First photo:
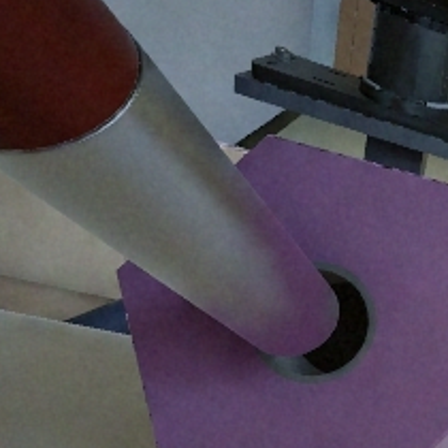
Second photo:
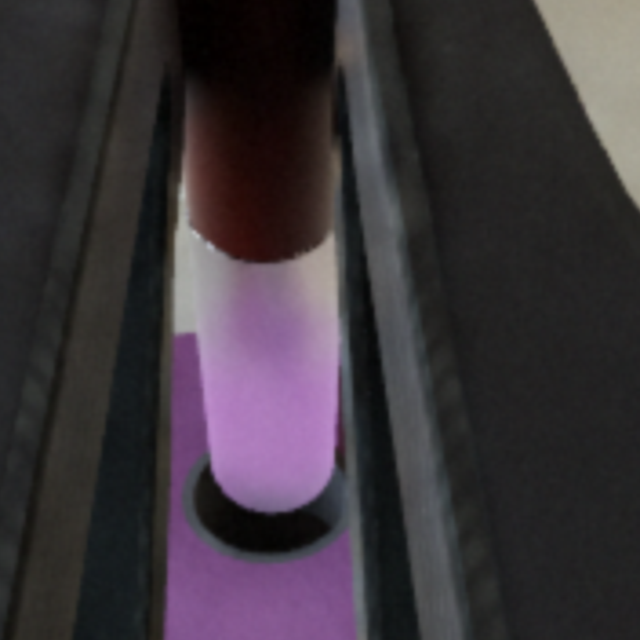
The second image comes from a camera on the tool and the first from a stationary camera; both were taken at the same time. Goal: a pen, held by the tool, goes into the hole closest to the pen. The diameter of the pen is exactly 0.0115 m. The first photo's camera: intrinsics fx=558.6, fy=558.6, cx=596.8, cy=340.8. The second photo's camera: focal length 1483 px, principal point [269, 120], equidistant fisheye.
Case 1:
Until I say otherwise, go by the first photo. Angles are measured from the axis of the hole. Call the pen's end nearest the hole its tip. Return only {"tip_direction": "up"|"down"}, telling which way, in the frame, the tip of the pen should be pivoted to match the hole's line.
{"tip_direction": "up"}
